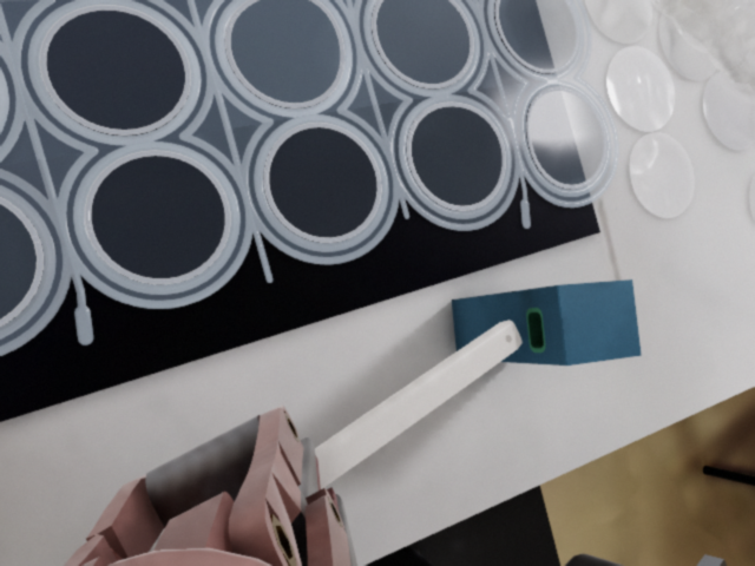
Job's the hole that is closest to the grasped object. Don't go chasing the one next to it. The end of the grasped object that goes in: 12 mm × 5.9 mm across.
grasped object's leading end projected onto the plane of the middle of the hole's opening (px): (535, 329)
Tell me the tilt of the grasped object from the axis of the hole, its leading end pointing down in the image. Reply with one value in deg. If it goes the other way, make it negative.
-22
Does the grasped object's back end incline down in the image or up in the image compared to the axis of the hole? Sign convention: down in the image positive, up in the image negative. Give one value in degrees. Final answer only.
22
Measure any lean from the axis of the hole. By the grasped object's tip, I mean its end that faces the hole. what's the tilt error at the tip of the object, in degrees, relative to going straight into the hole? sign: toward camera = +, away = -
-8°
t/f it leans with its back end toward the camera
true
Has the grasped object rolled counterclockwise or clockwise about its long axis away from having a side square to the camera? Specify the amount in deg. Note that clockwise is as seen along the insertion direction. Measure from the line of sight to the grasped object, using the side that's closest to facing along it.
clockwise, 19°
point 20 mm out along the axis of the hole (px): (492, 334)
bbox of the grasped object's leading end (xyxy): [506, 318, 523, 343]
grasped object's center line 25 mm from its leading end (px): (471, 361)
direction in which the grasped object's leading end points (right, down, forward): [0.76, -0.41, 0.50]
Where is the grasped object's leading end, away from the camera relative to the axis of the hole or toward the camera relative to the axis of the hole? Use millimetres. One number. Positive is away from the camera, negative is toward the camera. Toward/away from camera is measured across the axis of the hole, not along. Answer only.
0.2
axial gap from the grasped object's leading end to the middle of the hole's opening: 9.5 mm
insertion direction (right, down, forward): [0.93, -0.06, 0.37]
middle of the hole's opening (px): (535, 330)
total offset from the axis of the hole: 0.5 mm
